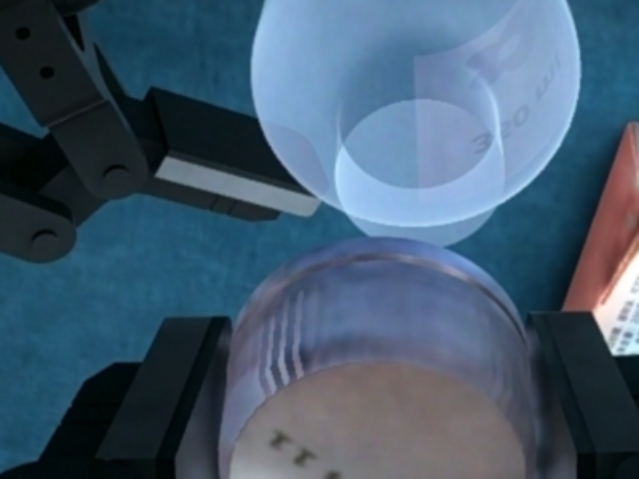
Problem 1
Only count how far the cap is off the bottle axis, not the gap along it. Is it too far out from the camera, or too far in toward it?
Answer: Too far in toward the camera, 5 mm.
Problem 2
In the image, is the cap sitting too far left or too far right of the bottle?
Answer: Left
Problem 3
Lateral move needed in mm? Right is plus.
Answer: 6 mm
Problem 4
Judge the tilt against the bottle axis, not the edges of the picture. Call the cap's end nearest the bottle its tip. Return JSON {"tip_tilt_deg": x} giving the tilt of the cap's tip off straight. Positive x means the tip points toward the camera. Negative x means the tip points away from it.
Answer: {"tip_tilt_deg": 4}
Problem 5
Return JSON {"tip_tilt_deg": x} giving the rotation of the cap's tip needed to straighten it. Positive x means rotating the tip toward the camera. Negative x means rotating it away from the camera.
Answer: {"tip_tilt_deg": -4}
